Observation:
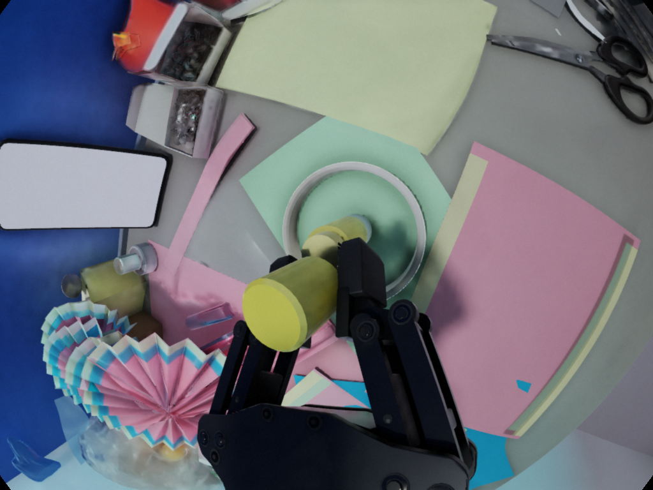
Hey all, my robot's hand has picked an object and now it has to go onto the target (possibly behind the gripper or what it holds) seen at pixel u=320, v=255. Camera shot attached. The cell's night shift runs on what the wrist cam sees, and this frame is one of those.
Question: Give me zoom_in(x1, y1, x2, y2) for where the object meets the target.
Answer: zoom_in(250, 210, 410, 370)
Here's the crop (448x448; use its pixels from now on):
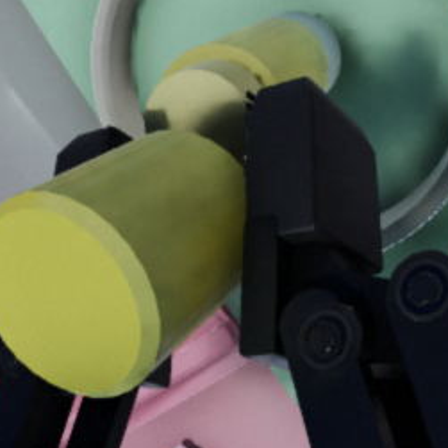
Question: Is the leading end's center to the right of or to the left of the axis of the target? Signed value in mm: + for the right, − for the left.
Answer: 5.8
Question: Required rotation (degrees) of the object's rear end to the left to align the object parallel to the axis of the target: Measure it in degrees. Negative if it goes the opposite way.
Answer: -9
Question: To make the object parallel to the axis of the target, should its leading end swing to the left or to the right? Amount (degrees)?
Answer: 9° left
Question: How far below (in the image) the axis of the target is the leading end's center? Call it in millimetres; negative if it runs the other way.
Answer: 5.0
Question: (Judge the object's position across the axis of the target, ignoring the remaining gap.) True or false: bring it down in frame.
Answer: False
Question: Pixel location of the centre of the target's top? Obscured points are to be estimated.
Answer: (197, 126)
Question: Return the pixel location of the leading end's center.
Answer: (182, 217)
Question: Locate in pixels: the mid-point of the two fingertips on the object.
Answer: (212, 115)
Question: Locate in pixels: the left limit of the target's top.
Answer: (143, 122)
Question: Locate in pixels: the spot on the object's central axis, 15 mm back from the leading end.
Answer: (109, 267)
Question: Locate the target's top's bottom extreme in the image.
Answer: (197, 181)
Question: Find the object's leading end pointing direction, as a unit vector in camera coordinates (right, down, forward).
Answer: [0.45, -0.20, 0.87]
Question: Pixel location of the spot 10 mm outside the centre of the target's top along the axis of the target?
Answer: (171, 144)
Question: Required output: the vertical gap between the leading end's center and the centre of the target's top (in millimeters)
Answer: 21.9
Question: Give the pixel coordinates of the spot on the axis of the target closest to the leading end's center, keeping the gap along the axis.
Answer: (134, 171)
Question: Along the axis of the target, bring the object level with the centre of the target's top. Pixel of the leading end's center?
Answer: (236, 164)
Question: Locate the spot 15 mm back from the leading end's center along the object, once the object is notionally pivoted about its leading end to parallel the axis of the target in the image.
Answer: (129, 269)
